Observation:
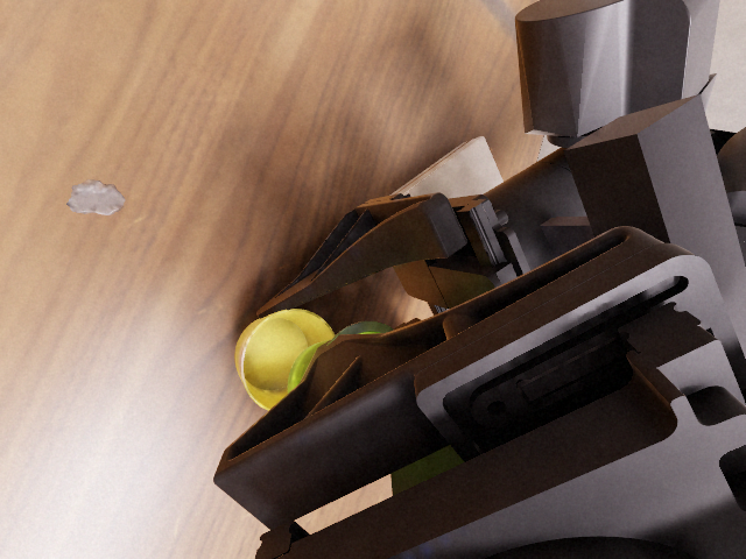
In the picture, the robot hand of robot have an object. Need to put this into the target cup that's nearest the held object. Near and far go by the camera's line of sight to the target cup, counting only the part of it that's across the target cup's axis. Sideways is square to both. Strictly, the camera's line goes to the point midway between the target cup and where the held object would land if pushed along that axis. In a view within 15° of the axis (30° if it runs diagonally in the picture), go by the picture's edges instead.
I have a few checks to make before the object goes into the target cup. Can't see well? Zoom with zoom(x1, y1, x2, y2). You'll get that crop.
zoom(170, 260, 410, 500)
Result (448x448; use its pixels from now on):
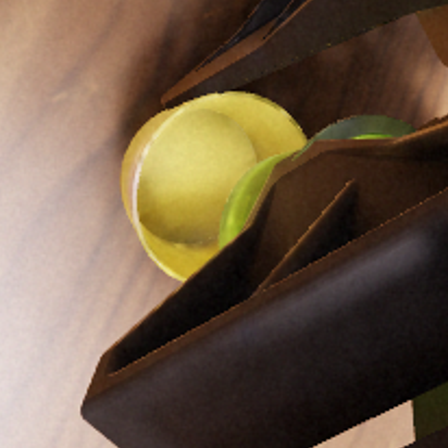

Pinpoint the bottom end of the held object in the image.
[286, 231]

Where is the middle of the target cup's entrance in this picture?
[229, 189]

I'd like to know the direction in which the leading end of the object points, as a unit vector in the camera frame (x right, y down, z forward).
[-0.65, 0.11, 0.75]

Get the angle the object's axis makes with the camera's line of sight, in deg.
34

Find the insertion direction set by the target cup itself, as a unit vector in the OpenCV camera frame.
[-0.55, 0.01, 0.83]

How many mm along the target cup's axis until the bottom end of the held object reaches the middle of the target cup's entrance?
17 mm

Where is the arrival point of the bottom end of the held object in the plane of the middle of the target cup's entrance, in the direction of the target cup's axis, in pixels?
[258, 219]

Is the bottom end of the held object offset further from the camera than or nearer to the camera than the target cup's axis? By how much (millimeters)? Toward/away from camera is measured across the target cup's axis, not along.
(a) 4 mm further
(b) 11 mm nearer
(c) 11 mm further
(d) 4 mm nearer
c

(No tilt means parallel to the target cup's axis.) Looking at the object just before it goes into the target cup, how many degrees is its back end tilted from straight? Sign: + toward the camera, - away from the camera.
-4°

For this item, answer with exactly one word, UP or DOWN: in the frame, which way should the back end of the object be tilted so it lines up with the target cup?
DOWN

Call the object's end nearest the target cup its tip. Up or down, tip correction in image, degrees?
Up 8°
